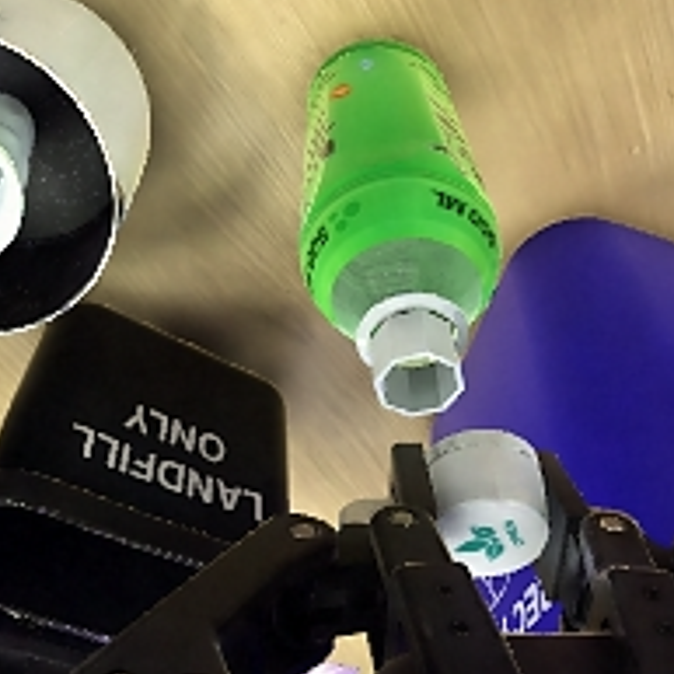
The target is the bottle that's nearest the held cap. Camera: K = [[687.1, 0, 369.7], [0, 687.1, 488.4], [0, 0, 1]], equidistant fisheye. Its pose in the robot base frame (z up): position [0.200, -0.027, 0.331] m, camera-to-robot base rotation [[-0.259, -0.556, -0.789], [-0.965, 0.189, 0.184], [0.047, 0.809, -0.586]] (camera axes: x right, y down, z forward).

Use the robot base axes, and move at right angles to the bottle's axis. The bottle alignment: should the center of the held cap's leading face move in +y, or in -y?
+y
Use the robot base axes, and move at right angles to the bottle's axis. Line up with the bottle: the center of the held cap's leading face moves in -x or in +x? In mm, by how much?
+x, 2.5 mm
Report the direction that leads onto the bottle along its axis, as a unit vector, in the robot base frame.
[0.00, 0.00, -1.00]
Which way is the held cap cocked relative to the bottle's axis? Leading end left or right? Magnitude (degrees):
Right, 2 degrees
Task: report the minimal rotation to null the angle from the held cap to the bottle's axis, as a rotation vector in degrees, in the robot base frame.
[2, -5, 0]
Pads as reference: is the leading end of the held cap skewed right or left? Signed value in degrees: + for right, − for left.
0
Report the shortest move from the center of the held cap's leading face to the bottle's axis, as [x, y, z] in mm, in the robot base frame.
[2.5, 10.9, 0.0]
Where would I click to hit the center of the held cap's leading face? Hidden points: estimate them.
[477, 472]
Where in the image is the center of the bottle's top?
[419, 386]
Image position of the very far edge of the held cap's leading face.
[481, 510]
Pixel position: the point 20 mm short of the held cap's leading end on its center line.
[485, 539]
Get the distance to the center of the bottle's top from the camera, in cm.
18.3 cm
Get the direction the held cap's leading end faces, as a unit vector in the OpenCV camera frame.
[0.00, -0.76, 0.65]
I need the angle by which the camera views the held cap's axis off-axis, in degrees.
49 degrees
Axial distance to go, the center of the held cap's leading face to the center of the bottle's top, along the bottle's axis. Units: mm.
29.5 mm
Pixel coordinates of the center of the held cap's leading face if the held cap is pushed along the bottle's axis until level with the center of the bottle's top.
[461, 384]
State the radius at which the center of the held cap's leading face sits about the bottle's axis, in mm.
11.2 mm
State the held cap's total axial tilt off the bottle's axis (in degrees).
5 degrees
